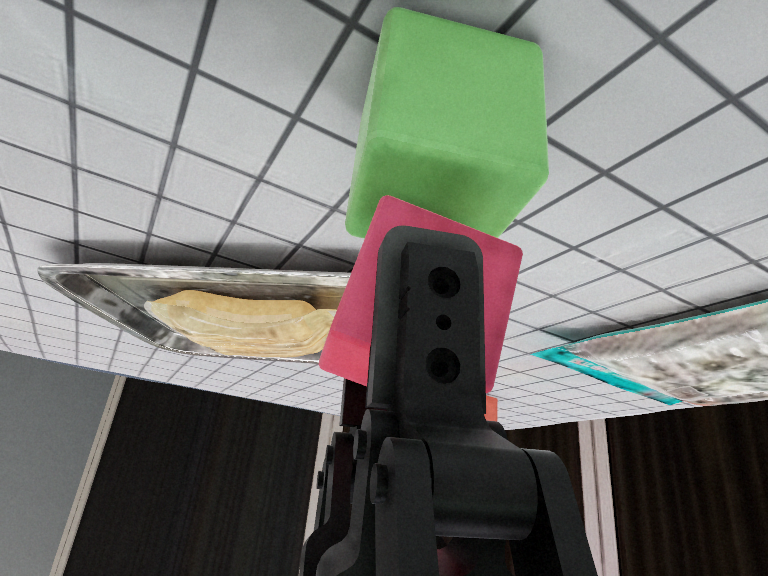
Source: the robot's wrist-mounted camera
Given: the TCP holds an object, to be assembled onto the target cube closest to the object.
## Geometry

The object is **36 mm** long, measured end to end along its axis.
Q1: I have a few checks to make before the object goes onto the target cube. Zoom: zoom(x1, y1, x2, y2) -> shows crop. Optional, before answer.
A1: zoom(310, 0, 670, 360)
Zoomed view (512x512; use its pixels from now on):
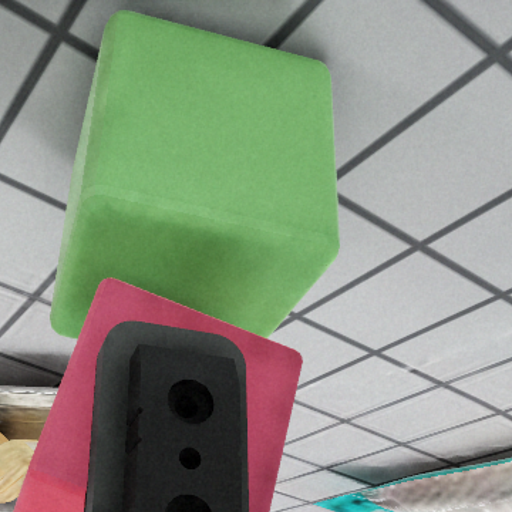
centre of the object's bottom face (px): [176, 357]
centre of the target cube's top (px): [177, 303]
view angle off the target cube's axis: 56°
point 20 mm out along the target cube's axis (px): [171, 389]
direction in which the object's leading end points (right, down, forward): [0.30, -0.86, 0.41]
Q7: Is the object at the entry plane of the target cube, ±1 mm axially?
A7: no
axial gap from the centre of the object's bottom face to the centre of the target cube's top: 16.8 mm
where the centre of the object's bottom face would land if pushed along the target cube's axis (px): [180, 282]
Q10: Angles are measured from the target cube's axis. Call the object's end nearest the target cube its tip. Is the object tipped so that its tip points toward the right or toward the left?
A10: Its tip points toward the right.
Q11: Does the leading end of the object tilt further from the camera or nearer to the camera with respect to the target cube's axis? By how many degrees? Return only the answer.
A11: 2° further
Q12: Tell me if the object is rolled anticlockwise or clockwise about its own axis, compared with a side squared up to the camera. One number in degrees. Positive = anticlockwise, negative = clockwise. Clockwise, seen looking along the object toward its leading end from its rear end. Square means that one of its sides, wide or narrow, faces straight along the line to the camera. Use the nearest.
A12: -9
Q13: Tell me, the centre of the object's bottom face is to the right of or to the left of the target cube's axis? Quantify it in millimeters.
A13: 0.5 mm right
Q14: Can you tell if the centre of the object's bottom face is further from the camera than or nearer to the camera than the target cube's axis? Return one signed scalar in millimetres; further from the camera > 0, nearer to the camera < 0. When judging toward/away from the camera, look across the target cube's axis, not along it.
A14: -7.3
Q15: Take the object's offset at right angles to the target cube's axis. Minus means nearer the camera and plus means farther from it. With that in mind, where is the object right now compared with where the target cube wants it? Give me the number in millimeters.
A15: -7.3 mm
